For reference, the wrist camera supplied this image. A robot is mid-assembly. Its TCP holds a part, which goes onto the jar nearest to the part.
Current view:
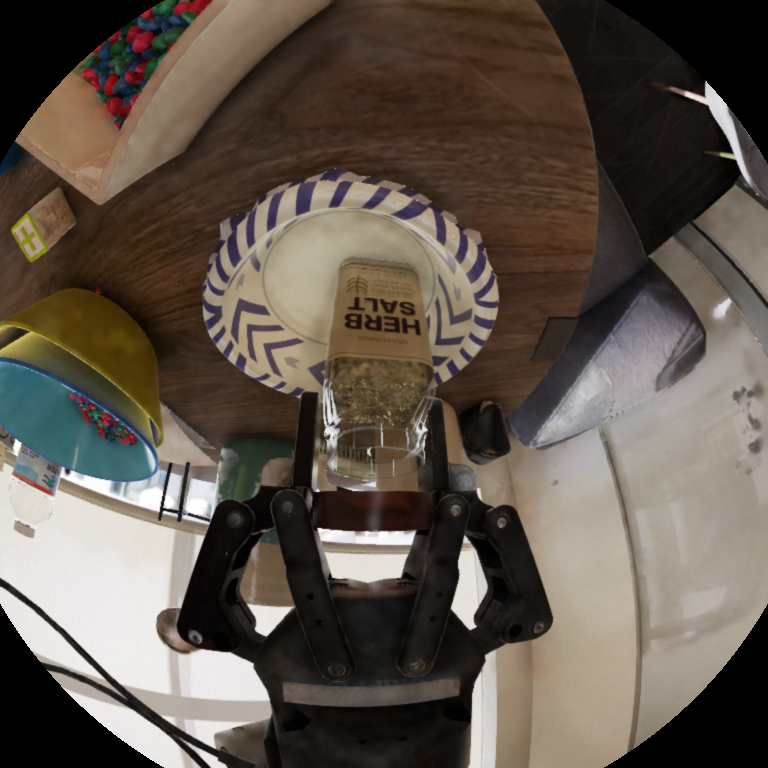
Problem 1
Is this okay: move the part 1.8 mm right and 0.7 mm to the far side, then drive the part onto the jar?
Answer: No. Swing the part's tail end 10° to the near side, pivoting on its leading end. Then make that move, and push it straight on.
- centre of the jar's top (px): (376, 465)
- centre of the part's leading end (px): (372, 494)
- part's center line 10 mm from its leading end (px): (372, 522)
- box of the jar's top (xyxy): [327, 446, 425, 478]
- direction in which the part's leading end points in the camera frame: [0.00, -0.91, 0.41]
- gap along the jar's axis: 11.8 mm
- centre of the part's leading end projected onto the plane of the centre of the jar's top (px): (371, 464)
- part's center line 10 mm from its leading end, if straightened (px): (372, 521)
